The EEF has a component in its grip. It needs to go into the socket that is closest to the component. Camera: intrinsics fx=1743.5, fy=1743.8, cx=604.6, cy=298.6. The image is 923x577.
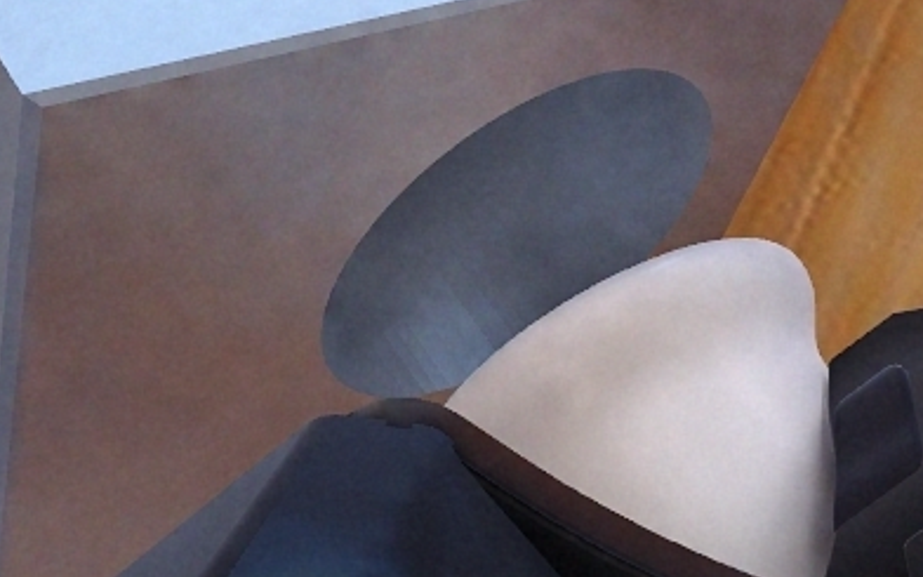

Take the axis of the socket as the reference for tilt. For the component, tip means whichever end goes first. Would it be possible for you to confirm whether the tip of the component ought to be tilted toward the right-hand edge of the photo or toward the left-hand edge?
It ought to be tilted toward the left-hand edge.
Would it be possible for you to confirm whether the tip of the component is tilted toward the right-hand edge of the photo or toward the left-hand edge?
It is tilted toward the right-hand edge.
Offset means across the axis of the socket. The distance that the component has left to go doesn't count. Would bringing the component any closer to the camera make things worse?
No
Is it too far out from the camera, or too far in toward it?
Too far out from the camera, 6.8 mm.
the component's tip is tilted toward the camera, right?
yes
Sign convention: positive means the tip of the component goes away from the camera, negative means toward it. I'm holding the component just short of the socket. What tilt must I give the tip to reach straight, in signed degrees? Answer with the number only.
2
